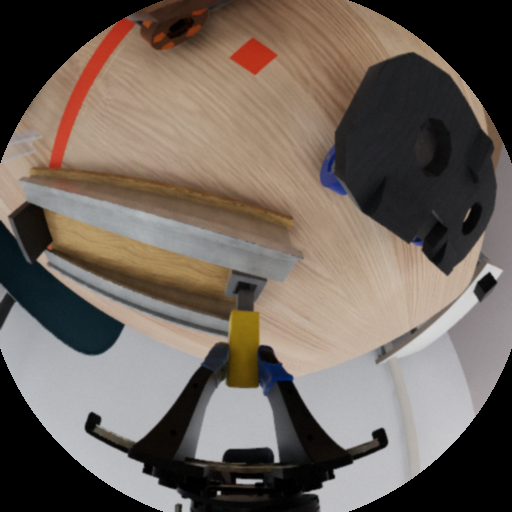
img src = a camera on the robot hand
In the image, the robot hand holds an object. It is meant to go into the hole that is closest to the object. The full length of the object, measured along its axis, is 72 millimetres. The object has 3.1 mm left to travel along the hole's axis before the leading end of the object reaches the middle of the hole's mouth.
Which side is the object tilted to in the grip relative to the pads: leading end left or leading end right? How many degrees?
left, 1°
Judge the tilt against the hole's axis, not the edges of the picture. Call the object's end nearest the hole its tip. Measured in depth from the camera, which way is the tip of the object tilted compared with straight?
Toward the camera
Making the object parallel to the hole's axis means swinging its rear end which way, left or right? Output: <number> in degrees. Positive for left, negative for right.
-1
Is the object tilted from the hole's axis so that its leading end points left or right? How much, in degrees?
right, 1°
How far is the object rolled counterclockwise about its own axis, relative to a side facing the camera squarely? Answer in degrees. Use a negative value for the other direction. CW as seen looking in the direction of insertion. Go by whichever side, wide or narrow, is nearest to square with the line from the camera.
-8
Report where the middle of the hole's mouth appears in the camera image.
(244, 289)
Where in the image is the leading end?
(245, 292)
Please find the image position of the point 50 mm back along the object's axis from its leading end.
(242, 356)
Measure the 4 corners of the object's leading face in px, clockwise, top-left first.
(239, 288), (253, 290), (250, 296), (237, 294)
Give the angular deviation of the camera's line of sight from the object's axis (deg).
64°
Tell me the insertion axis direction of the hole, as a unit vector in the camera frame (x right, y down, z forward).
[-0.02, -0.65, 0.76]
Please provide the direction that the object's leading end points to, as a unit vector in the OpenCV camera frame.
[0.02, -0.79, 0.61]
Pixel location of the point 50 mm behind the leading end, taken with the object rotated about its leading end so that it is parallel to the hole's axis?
(244, 353)
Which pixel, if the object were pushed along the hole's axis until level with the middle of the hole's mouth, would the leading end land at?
(245, 289)
